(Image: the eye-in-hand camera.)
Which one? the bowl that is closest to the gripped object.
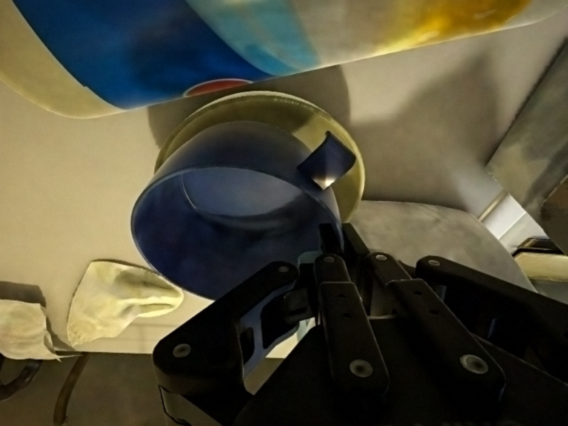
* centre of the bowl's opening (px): (262, 196)
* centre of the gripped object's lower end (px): (251, 186)
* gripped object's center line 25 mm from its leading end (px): (245, 213)
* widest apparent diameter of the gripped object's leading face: 148 px
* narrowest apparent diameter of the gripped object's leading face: 114 px
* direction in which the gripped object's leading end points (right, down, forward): [0.05, -0.68, 0.73]
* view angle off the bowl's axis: 40°
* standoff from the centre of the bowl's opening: 10 mm
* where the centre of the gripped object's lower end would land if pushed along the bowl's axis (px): (251, 177)
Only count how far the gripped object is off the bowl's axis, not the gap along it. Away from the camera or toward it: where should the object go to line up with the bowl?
Away from it
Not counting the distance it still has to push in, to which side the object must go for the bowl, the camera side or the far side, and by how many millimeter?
To the far side, 17 mm.
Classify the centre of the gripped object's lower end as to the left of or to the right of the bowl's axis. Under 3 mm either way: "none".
left
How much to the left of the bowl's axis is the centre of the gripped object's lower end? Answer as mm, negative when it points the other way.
7
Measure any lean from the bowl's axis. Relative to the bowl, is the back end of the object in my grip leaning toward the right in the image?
No
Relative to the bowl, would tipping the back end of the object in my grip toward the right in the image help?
Yes
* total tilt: 7°
